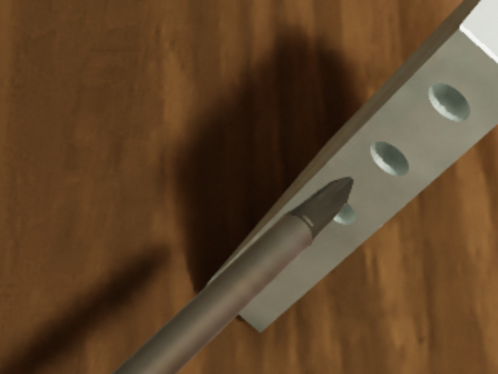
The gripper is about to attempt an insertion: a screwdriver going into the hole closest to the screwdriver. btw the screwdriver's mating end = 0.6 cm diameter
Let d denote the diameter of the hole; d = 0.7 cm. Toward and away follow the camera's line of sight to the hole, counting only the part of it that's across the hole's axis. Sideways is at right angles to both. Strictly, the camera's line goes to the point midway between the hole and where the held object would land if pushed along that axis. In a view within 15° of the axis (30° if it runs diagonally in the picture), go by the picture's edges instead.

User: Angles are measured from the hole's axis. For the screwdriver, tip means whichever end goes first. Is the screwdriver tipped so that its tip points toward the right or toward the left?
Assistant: Its tip points toward the right.
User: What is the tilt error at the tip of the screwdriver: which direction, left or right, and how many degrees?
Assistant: Right, 5.4°
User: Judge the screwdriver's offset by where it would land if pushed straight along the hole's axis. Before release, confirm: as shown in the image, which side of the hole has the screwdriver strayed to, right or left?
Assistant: Left
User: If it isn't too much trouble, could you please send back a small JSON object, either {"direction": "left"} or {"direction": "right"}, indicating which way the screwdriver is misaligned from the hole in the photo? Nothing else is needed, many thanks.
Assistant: {"direction": "left"}
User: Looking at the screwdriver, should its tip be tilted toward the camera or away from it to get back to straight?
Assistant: toward
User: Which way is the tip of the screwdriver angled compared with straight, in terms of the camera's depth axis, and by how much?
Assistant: Away from the camera, 9.9°
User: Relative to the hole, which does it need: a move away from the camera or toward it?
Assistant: toward
